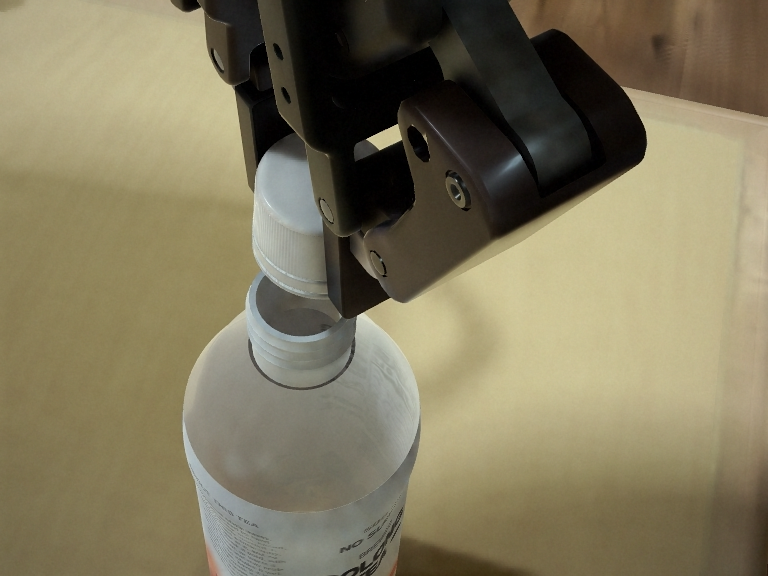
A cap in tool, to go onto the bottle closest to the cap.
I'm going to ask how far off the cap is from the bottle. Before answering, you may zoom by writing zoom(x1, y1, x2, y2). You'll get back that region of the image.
zoom(200, 150, 460, 410)
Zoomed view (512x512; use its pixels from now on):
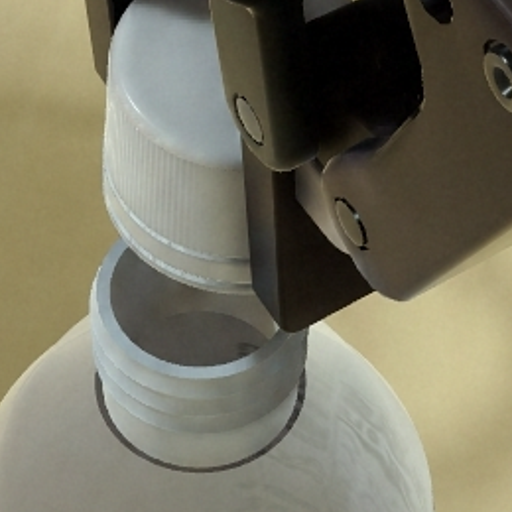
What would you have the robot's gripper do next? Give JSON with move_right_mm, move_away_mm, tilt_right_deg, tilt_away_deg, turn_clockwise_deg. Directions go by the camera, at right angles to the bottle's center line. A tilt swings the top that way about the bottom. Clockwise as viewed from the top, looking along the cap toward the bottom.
{"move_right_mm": -4.9, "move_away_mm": -5.5, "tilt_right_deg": 0, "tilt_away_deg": 0, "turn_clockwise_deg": 0}
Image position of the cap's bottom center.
(242, 179)
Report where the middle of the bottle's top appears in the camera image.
(200, 290)
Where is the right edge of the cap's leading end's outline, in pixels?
(381, 181)
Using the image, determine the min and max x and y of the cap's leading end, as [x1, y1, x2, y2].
[103, 70, 381, 296]
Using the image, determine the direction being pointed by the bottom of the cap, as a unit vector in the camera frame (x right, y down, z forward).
[-0.06, 0.55, 0.83]
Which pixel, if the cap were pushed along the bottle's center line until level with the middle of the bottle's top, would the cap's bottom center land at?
(241, 253)
